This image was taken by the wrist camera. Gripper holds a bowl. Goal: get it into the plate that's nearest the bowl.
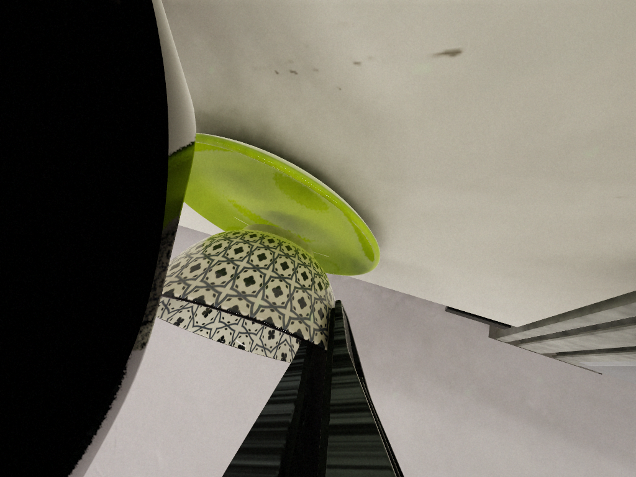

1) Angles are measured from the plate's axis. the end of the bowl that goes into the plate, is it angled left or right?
left
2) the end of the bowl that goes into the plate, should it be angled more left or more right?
right
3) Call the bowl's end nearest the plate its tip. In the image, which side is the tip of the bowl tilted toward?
Left
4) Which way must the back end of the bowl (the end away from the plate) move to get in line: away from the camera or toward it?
Away from the camera
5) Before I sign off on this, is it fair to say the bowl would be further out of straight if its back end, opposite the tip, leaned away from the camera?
No
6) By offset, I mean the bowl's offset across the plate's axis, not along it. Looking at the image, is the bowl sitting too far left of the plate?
No
